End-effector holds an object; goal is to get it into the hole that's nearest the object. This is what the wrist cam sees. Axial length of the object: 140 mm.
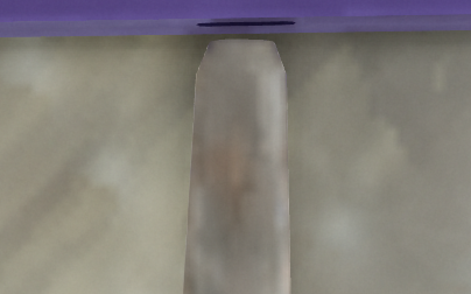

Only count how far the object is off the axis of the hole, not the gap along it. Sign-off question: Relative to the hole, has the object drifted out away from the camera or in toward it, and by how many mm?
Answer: In toward the camera, 1.7 mm

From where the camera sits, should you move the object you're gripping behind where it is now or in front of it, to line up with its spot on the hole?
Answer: Behind

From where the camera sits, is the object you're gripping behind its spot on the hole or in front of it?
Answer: In front

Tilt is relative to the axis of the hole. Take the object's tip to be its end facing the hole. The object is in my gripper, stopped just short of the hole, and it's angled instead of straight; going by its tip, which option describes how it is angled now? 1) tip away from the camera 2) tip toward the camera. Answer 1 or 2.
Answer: 1

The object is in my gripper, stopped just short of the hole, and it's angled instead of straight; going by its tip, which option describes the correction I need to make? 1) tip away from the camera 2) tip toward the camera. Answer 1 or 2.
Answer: 2

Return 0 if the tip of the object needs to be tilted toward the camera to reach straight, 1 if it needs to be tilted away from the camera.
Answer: 0
